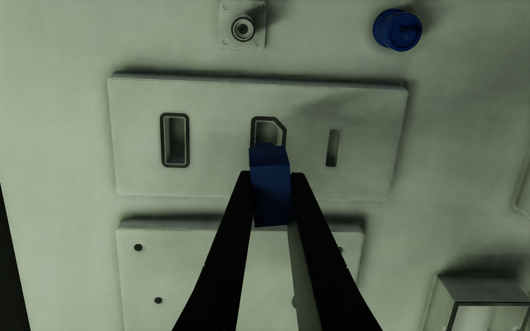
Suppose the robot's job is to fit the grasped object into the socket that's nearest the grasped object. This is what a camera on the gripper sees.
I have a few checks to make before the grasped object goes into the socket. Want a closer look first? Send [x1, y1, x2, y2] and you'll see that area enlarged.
[210, 100, 340, 230]
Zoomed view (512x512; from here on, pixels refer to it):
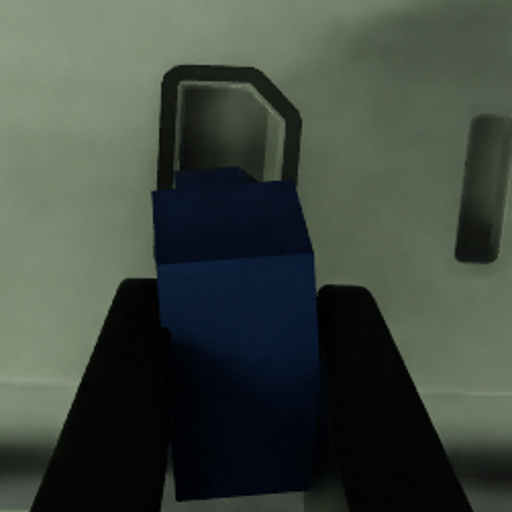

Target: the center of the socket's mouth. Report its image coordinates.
[227, 173]

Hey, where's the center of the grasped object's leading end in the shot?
[223, 251]

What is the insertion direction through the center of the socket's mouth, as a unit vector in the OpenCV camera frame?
[-0.06, -0.40, 0.91]

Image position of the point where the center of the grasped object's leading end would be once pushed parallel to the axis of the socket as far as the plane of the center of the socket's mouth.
[211, 177]

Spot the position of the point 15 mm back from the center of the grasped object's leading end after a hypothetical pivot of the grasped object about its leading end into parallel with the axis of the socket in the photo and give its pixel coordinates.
[234, 321]

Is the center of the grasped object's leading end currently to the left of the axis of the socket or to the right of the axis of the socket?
left

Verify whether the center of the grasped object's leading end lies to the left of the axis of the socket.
yes

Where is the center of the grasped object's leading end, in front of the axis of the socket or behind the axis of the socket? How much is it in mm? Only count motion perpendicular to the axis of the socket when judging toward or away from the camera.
0.2 mm behind
